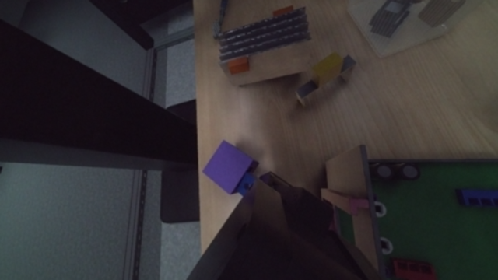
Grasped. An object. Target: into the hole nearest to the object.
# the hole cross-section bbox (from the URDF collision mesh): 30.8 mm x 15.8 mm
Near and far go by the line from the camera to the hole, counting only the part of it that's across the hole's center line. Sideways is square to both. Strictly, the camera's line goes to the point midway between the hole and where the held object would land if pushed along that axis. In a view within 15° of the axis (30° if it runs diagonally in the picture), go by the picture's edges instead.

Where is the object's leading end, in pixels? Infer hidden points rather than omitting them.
(244, 181)
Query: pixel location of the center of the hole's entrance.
(244, 177)
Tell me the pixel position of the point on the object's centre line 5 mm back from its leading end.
(246, 183)
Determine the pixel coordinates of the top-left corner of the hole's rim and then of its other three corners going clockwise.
(249, 166), (253, 167), (239, 188), (235, 188)
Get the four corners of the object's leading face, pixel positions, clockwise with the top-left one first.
(246, 172), (251, 172), (242, 189), (236, 190)
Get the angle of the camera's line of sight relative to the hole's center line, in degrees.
76°
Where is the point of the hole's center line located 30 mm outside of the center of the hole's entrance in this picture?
(265, 193)
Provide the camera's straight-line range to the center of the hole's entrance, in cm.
19.1 cm
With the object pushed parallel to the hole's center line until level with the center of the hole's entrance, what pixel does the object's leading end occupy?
(242, 180)
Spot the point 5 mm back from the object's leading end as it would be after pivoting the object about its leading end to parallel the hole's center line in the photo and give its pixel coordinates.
(247, 183)
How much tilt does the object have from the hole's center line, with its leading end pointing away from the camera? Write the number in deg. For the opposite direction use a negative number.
14
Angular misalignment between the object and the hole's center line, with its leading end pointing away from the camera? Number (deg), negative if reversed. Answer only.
14
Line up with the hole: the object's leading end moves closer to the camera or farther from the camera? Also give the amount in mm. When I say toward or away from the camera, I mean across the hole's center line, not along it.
Hard to tell from this view: probably between 17.0 mm closer and 4.0 mm farther. I'd look again from closer, or from another side.
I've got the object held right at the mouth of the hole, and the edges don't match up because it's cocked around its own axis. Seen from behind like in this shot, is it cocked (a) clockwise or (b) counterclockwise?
b
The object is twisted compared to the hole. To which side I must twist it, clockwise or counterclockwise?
Clockwise
